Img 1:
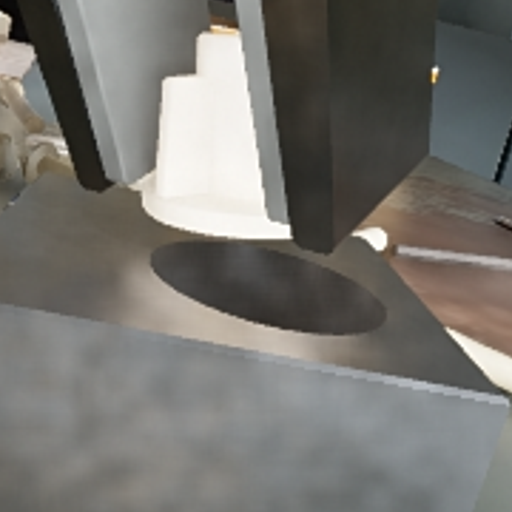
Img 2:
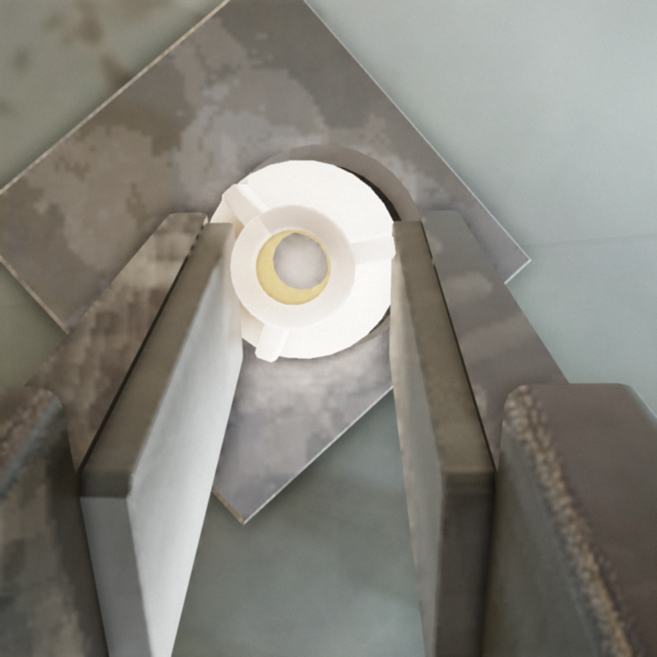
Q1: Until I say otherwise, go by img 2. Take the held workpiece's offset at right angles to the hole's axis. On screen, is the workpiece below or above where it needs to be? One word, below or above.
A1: below
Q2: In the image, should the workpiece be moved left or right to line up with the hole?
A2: Right
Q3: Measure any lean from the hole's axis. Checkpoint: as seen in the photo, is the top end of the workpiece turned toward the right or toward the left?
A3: left
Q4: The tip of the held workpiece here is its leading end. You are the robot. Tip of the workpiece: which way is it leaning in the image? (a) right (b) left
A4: a
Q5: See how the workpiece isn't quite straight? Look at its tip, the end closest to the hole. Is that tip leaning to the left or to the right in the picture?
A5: Right
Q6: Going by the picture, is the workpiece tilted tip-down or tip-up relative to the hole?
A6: tip-up
